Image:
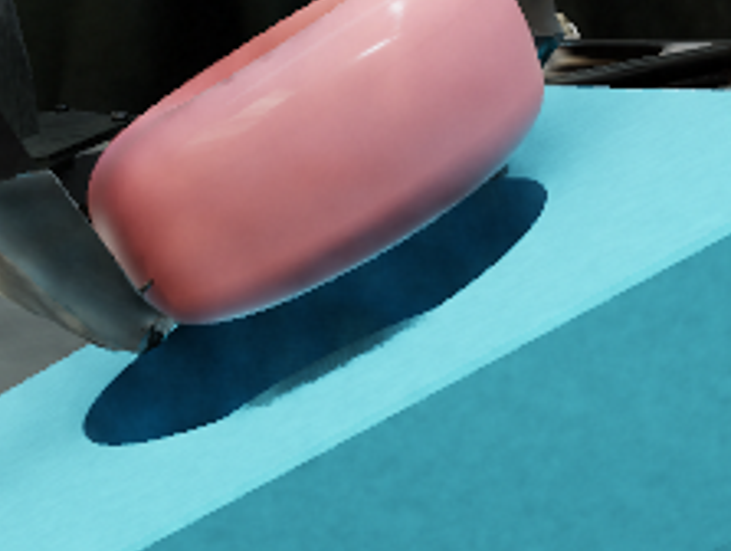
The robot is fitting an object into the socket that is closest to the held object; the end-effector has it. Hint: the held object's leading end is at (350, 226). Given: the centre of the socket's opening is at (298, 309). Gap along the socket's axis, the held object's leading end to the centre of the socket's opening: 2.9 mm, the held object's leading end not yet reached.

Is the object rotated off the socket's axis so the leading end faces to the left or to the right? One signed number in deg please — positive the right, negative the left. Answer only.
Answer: 1
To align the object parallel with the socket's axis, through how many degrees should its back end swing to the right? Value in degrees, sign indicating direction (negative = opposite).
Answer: 1
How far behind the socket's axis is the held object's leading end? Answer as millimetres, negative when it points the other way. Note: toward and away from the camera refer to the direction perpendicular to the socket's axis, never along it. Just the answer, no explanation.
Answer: 16
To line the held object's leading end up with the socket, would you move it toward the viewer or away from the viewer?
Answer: Toward
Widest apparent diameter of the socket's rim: 523 px
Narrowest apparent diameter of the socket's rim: 119 px
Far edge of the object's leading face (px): (329, 198)
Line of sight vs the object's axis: 78°
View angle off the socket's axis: 76°
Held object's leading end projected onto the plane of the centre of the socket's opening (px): (359, 245)
